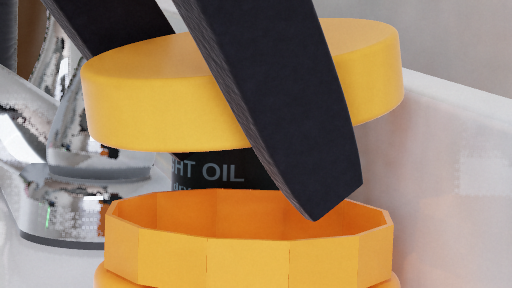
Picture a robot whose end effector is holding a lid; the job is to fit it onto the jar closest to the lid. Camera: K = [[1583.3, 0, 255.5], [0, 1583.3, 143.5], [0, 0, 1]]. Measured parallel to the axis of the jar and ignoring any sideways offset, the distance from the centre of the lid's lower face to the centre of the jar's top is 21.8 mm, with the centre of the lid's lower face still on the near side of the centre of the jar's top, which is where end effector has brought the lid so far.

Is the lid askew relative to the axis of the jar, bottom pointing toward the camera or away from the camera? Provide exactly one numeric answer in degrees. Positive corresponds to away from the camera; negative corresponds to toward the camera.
5
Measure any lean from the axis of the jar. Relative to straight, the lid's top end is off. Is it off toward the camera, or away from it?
toward
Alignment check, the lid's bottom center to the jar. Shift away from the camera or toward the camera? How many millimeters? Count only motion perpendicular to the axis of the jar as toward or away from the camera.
Toward, 7 mm
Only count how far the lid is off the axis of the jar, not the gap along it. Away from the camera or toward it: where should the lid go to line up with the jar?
Toward it
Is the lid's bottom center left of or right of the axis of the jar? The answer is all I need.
Left
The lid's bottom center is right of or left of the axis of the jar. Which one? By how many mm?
Left, 2 mm
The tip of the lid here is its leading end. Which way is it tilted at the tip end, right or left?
right
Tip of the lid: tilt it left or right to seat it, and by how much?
Left by 9°
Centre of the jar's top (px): (249, 212)
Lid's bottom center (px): (246, 114)
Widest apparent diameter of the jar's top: 287 px
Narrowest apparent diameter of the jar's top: 52 px
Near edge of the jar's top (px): (249, 240)
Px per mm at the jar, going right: 4.3
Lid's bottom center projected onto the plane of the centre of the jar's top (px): (243, 206)
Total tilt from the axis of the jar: 10°
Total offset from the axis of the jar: 8 mm
